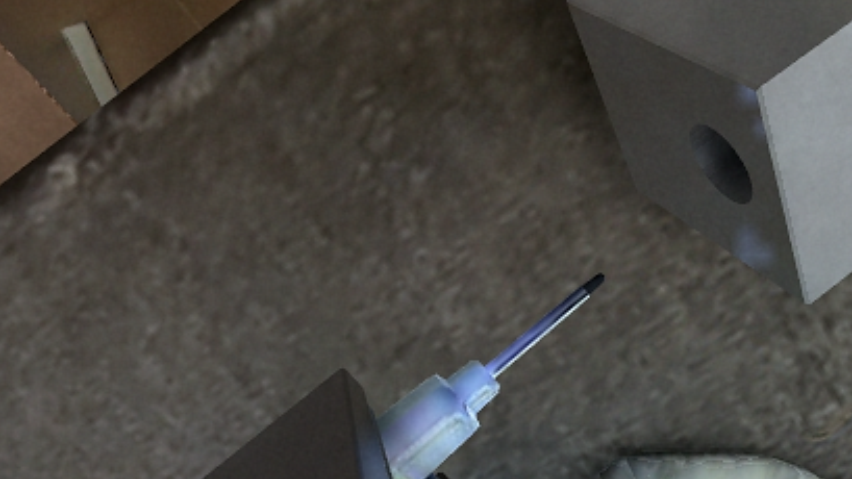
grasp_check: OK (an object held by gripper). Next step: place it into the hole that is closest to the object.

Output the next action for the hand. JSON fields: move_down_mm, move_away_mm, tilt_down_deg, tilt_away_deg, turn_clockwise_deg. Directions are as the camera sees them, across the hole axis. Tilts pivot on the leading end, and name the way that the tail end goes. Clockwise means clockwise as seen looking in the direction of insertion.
{"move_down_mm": -2.6, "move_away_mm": 2.1, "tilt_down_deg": -4, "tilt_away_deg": -3, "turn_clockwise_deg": 0}
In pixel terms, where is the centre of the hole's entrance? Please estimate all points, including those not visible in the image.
x=720, y=164
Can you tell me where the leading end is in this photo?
x=604, y=275
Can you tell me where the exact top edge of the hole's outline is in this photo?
x=692, y=126
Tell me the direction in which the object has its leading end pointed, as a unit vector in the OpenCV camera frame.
[0.76, -0.65, 0.09]
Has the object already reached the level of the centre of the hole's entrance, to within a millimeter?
no
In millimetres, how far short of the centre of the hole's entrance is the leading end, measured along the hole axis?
21.9 mm
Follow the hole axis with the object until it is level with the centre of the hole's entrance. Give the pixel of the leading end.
x=737, y=177
